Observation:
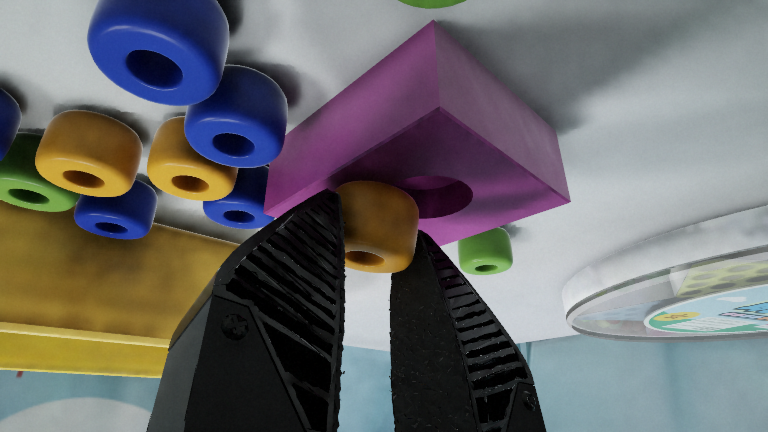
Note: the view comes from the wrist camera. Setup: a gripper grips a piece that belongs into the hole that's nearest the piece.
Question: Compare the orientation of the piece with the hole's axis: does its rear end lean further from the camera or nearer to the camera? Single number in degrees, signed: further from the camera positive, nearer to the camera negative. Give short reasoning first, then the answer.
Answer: Leading end at (375, 201)
10 mm back along its center line: (369, 230)
If it were straight, that would be at (375, 231)
The difference has a component of 0.2 px nearer to the camera
At about 1.37 px/mm, that's 0.2 / 1.37 = 0.1 mm
Its rear end leans asin(0.1 / 10) = 1° that way, so its leading end points further from the camera
Final answer: -1
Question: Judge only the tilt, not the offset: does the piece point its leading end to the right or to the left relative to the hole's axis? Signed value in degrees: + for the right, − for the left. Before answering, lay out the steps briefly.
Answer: Leading end at (375, 201)
10 mm back along its center line: (369, 230)
If it were straight, that would be at (375, 231)
The difference has a component of 5.3 px to the left
At about 3.37 px/mm, that's 5.3 / 3.37 = 1.6 mm
Its rear end leans asin(1.6 / 10) = 9° that way, so its leading end points to the right
Final answer: 9
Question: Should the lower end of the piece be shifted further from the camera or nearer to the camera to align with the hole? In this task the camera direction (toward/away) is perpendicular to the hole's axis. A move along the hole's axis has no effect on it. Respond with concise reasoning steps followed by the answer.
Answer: Leading end at (375, 201), hole at (426, 199)
Gap along the axis ≈ 2.4 mm
Pushed straight in, it lands at (375, 194)
Its miss has a component of 6.3 px nearer to the camera
Scale that way ≈ 1.51 px/mm
Offset = 6.3 / 1.51 = 4.2 mm
Final answer: further
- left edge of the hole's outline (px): (380, 200)
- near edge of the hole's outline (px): (428, 175)
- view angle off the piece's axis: 63°
